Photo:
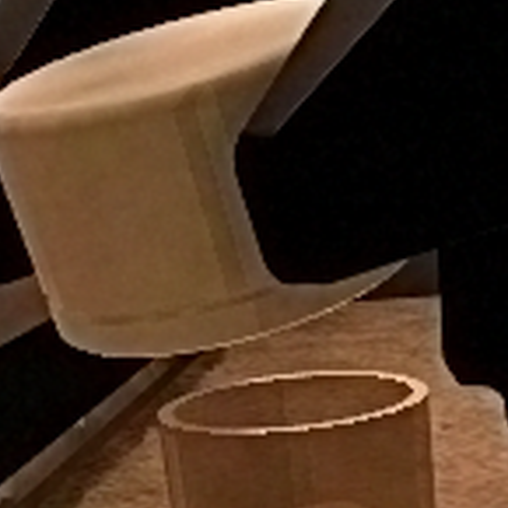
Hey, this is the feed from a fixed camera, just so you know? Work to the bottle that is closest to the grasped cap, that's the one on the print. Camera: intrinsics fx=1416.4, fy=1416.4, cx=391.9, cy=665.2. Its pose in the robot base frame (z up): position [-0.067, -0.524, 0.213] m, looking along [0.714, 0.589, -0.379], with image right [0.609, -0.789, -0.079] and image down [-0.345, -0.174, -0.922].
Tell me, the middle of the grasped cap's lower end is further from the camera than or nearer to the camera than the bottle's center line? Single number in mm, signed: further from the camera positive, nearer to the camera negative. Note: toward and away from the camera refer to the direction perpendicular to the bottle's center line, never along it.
-3.0
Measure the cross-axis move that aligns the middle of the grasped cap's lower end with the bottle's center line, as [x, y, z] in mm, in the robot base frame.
[4.6, -0.4, 0.0]
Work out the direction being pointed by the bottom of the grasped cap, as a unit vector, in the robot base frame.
[0.25, 0.00, -0.97]
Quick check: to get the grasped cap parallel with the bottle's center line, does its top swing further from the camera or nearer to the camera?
Further
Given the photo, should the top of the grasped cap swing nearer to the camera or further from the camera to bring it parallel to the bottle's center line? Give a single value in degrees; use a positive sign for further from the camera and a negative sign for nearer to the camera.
11
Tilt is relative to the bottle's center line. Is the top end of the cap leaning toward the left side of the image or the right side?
Left side
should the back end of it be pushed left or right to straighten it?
right
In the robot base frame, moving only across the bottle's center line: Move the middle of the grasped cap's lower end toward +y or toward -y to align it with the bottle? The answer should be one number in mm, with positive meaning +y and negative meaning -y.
-0.4
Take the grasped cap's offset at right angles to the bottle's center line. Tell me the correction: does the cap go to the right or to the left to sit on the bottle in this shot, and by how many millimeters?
To the right, 3.5 millimeters
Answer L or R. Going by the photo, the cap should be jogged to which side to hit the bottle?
R
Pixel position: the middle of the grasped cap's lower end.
[240, 278]
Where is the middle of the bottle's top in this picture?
[293, 399]
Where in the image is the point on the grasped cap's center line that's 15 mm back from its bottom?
[187, 101]
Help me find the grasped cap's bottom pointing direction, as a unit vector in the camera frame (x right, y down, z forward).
[0.23, 0.81, 0.54]
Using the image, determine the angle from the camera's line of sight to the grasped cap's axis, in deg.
73°
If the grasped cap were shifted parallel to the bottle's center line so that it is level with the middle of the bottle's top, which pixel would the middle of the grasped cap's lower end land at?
[255, 409]
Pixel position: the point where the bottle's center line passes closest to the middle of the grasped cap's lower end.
[279, 271]
